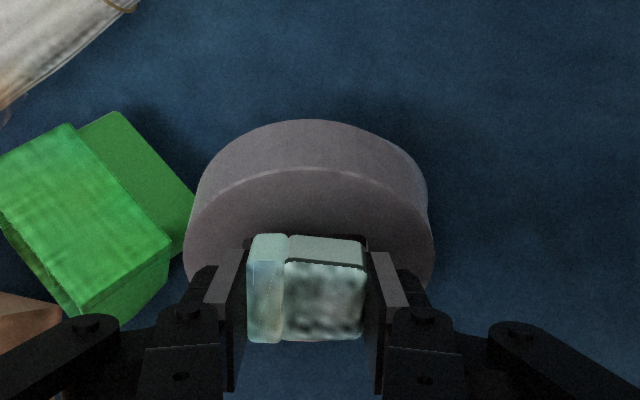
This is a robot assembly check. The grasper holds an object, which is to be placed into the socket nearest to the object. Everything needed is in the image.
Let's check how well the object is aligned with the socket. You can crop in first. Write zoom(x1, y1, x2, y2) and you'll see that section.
zoom(170, 130, 440, 400)
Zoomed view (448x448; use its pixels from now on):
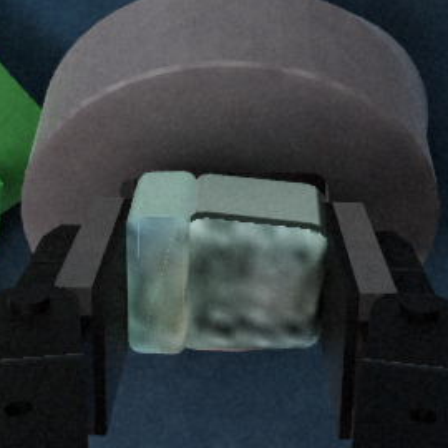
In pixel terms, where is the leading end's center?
(229, 234)
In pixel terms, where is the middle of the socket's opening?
(230, 229)
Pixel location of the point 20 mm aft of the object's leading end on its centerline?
(227, 290)
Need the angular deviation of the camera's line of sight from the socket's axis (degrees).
47.1°
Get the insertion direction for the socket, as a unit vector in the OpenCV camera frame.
[0.00, -0.65, 0.76]
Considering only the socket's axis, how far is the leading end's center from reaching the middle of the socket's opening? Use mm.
6.8 mm
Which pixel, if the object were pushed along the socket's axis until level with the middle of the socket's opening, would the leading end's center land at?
(229, 207)
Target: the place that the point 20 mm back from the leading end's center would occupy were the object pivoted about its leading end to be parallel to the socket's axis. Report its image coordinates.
(227, 326)
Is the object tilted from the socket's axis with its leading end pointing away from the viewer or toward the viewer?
Away
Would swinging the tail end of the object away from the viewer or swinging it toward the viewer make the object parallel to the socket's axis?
Away
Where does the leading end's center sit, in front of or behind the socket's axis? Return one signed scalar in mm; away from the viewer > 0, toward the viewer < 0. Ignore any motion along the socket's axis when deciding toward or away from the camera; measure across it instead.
-5.9
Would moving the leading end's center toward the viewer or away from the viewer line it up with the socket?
Away
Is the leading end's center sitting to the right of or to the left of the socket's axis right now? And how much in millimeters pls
Left, 0.2 mm
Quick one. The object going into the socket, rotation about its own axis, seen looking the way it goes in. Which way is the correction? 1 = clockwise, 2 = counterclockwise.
2
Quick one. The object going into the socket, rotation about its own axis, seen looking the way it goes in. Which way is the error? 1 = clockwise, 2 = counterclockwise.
1
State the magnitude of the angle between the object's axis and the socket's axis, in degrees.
21.4°
